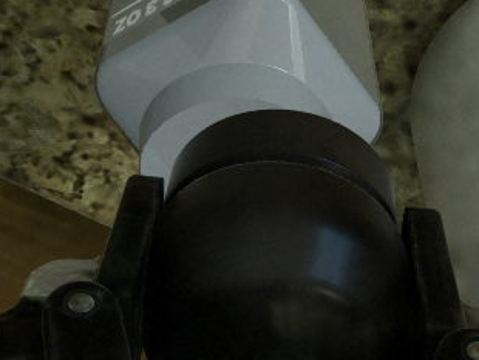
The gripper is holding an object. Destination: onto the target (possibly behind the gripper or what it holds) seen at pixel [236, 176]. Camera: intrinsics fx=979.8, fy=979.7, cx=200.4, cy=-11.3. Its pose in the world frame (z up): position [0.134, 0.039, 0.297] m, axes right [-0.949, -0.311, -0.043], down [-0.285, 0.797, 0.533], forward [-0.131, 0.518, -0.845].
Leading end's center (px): (280, 196)
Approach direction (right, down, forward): [0.04, -0.53, 0.85]
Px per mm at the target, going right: 4.7
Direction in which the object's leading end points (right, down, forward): [0.10, -0.53, 0.84]
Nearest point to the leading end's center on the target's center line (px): (235, 191)

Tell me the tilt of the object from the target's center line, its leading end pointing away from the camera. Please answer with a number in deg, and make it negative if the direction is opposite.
0

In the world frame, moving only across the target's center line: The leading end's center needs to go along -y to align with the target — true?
No

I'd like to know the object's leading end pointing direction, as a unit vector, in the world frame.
[-0.06, -0.01, -1.00]

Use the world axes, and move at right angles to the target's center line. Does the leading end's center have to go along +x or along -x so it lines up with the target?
+x

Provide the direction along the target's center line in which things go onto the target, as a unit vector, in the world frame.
[0.00, 0.00, -1.00]

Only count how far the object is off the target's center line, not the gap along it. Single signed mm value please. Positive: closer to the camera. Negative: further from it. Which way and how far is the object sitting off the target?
-2

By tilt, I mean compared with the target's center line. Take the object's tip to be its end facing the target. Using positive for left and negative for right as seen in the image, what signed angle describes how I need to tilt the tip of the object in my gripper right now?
3°

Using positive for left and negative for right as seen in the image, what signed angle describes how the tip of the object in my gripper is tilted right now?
-3°

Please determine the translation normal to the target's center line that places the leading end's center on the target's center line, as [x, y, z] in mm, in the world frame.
[9.2, 1.8, 0.0]

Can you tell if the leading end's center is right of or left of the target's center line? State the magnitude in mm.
Right, 9 mm

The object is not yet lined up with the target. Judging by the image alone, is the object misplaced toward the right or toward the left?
Toward the right
